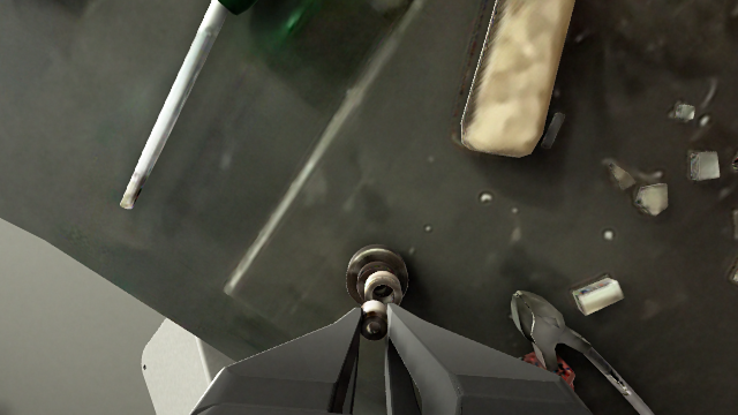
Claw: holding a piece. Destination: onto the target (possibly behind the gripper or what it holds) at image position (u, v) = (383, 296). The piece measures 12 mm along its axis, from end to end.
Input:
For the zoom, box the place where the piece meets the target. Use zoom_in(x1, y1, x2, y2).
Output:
zoom_in(280, 240, 400, 360)
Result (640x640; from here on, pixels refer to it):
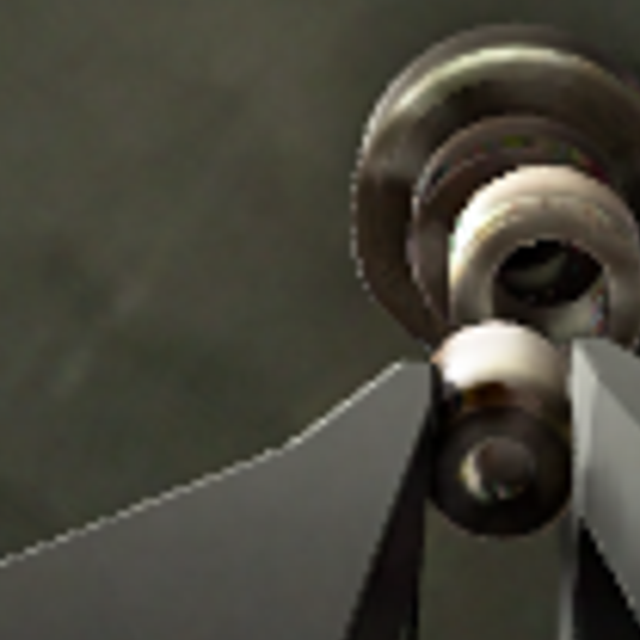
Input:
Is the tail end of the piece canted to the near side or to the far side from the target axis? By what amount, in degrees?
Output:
Far side, 1.5°
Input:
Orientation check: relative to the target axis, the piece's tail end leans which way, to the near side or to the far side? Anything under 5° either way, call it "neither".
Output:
neither
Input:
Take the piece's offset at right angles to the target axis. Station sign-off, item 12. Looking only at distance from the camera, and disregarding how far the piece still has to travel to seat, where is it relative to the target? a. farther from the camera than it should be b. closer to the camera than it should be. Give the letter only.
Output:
a
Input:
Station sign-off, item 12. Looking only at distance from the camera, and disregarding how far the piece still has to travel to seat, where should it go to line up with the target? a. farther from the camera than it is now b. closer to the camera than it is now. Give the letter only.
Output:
b
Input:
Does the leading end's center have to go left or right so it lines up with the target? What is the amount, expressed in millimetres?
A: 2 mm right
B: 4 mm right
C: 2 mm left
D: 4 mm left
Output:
B
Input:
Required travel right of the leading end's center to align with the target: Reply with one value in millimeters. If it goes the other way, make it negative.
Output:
+4
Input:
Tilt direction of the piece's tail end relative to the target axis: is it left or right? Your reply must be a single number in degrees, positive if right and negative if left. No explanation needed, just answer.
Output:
0.0
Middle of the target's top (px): (550, 303)
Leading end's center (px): (498, 384)
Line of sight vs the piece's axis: 31.6°
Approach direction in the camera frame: [0.02, -0.18, 0.98]
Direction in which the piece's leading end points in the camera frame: [0.02, -0.21, 0.98]
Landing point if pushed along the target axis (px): (499, 358)
